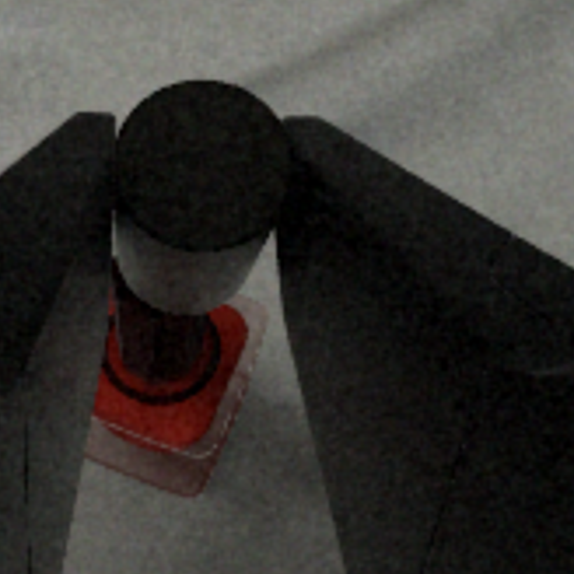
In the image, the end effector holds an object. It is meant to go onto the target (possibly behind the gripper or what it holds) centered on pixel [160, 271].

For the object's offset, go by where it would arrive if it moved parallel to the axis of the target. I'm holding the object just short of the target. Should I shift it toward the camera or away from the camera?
I should shift it toward the camera.
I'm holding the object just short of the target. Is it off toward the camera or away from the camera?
It's off away from the camera.
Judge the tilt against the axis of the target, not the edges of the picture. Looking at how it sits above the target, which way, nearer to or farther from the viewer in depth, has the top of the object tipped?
Toward the viewer
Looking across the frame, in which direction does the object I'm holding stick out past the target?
To the right.
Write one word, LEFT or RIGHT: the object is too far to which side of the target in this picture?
RIGHT
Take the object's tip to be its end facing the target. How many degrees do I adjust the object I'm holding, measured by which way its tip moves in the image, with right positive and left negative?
2°
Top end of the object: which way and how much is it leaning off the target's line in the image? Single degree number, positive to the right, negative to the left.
2°
